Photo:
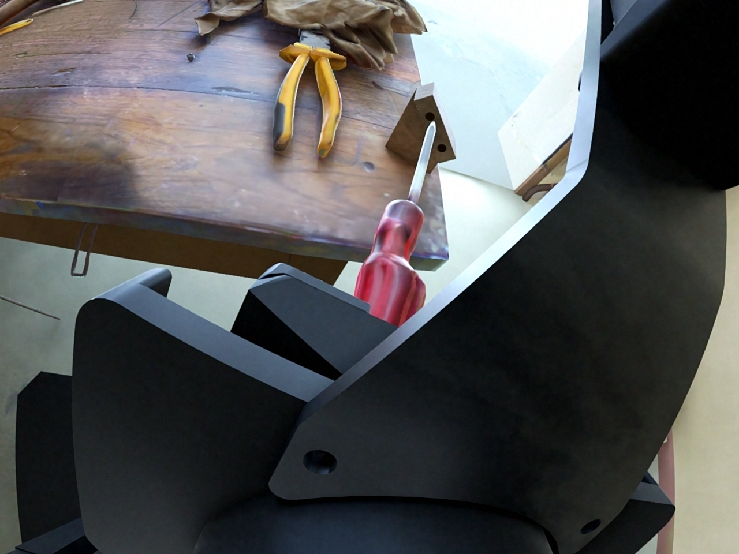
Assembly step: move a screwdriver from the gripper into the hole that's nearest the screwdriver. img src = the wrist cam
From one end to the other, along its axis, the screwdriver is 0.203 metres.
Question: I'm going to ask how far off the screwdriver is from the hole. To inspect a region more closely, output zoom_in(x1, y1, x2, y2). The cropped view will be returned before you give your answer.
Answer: zoom_in(390, 80, 490, 180)
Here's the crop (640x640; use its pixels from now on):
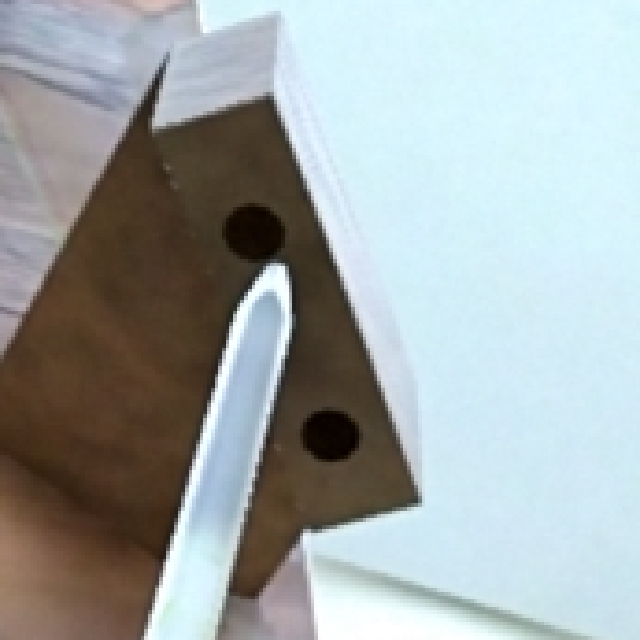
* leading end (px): (276, 272)
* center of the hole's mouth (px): (254, 233)
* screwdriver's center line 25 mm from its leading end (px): (243, 384)
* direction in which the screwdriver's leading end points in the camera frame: [0.27, -0.77, 0.59]
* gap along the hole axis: 5 mm
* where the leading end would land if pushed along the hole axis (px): (277, 258)
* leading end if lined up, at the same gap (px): (252, 247)
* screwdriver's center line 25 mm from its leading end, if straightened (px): (270, 358)

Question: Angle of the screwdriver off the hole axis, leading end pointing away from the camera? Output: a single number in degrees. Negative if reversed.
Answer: -7.6

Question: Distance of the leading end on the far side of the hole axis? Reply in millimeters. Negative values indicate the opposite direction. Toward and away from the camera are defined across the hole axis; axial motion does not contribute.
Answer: 3

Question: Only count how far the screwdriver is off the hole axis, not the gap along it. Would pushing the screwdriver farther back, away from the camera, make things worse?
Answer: Yes
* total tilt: 9.4°
